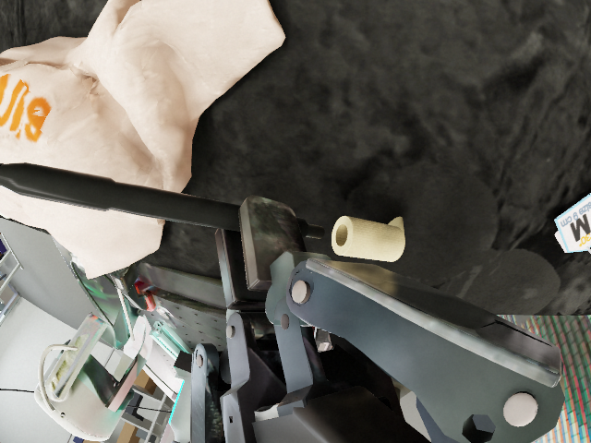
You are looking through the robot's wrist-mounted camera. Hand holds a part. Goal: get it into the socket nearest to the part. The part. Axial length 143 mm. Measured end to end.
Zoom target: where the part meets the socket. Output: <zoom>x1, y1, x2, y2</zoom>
<zoom>280, 200, 380, 300</zoom>
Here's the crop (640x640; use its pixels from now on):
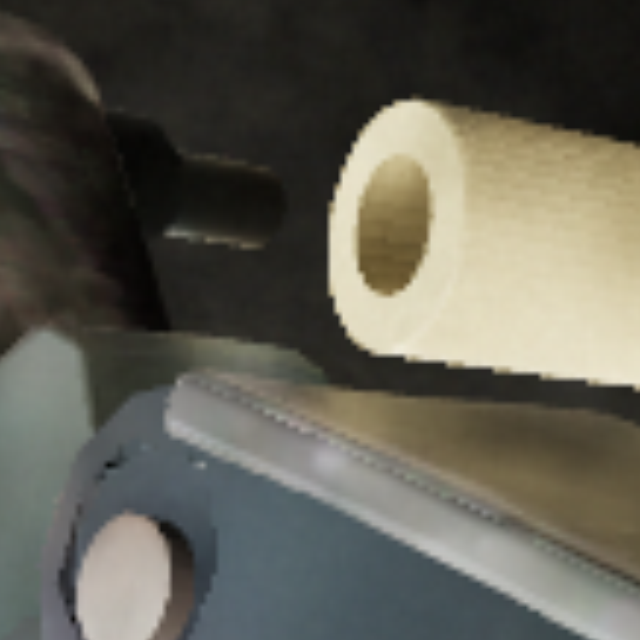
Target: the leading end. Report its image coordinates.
[257, 206]
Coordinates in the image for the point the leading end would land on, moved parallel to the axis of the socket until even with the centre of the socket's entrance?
[394, 230]
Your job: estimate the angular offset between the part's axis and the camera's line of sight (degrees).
46
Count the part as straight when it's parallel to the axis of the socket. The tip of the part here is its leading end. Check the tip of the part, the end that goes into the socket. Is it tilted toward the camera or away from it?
Away from it
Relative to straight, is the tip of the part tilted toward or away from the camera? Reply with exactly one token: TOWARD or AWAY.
AWAY
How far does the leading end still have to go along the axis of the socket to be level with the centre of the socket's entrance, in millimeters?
12 mm
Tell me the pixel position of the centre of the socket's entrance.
[392, 224]
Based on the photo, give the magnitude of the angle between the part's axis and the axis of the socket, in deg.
17
